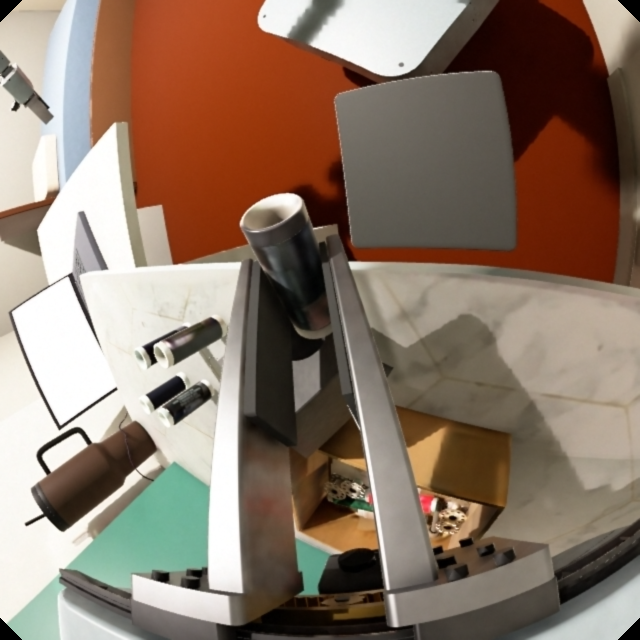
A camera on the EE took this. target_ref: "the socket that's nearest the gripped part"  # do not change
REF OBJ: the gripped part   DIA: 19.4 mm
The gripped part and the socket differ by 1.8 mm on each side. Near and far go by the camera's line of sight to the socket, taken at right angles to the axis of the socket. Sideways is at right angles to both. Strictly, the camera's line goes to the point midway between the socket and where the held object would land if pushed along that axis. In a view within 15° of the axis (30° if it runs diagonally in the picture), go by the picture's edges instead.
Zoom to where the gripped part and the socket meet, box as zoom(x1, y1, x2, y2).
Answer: zoom(240, 130, 510, 400)
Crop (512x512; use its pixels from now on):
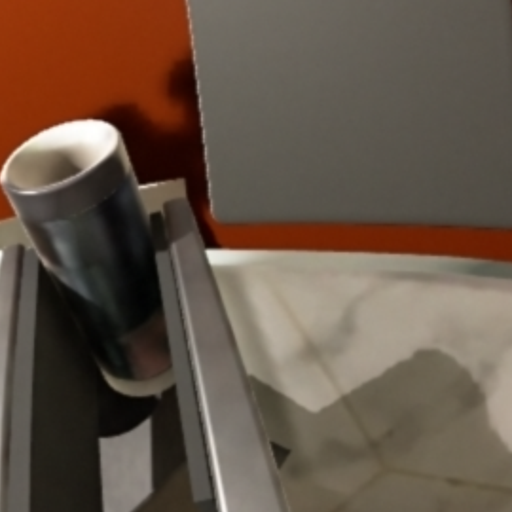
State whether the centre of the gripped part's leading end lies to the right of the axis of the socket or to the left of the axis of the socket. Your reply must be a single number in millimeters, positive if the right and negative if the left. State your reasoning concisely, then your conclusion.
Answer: Leading end at (147, 358), socket at (112, 394)
Gap along the axis ≈ 9.3 mm
Pushed straight in, it lands at (158, 384)
Its miss has a component of 45.7 px to the right
Scale that way ≈ 4.46 px/mm
Offset = 45.7 / 4.46 = 10.2 mm
Answer: 10.2
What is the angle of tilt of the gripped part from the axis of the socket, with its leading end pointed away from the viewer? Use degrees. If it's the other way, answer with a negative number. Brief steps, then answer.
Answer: Leading end at (147, 358)
50 mm back along its center line: (62, 162)
If it were straight, that would be at (62, 157)
The difference has a component of 3.9 px toward the viewer
At about 2.89 px/mm, that's 3.9 / 2.89 = 1.3 mm
Its rear end leans asin(1.3 / 50) = 1° that way, so its leading end points away from the viewer
Answer: 1
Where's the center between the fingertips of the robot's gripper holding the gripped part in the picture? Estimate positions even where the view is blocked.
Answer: (116, 285)
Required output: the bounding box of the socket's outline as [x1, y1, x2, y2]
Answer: [64, 353, 162, 437]
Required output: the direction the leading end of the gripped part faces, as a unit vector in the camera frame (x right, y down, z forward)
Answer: [0.25, 0.59, 0.77]
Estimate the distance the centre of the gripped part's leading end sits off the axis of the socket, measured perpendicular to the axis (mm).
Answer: 10.8
